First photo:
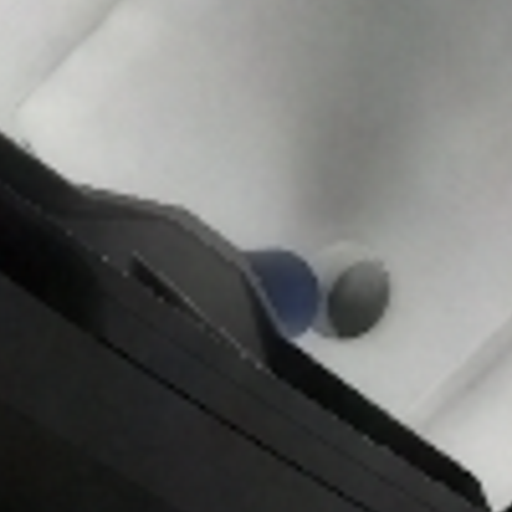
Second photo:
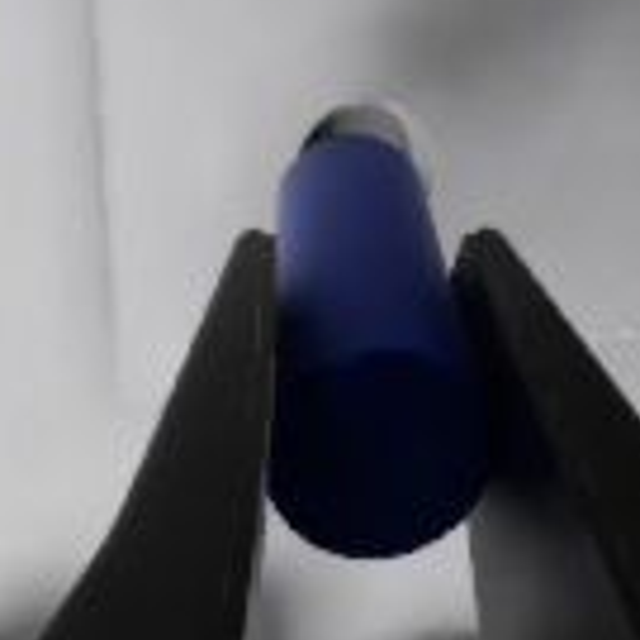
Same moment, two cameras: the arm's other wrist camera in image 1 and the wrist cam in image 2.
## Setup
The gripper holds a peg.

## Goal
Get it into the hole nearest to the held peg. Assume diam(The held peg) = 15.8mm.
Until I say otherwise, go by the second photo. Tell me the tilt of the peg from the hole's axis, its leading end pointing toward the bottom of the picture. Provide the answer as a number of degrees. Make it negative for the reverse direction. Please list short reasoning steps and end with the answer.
Leading end at (351, 204)
30 mm back along its center line: (365, 332)
If it were straight, that would be at (413, 259)
The difference has a component of 72.0 px toward the bottom of the picture
At about 12.16 px/mm, that's 72.0 / 12.16 = 5.9 mm
Its back end leans asin(5.9 / 30) = 11° that way, so its leading end points toward the top of the picture
=> -11
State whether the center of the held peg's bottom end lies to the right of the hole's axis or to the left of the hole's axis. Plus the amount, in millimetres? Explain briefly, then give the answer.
Leading end at (351, 204), hole at (367, 171)
Gap along the axis ≈ 19.7 mm
Pushed straight in, it lands at (323, 179)
Its miss has a component of 43.9 px to the left
Scale that way ≈ 8.12 px/mm
Offset = 43.9 / 8.12 = 5.4 mm
=> left, 5.4 mm
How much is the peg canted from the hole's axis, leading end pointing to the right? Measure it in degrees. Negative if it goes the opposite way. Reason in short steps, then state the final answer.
Leading end at (351, 204)
30 mm back along its center line: (365, 332)
If it were straight, that would be at (413, 259)
The difference has a component of 45.3 px to the left
At about 11.87 px/mm, that's 45.3 / 11.87 = 3.8 mm
Its back end leans asin(3.8 / 30) = 7° that way, so its leading end points to the right
=> 7
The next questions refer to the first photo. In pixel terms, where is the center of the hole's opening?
(343, 291)
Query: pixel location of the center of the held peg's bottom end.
(275, 296)
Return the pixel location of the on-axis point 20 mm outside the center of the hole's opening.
(296, 270)
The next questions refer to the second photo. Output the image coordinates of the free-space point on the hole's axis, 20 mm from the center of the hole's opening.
(401, 195)
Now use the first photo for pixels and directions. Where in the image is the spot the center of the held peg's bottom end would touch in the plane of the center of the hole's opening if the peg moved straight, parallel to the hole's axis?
(322, 314)
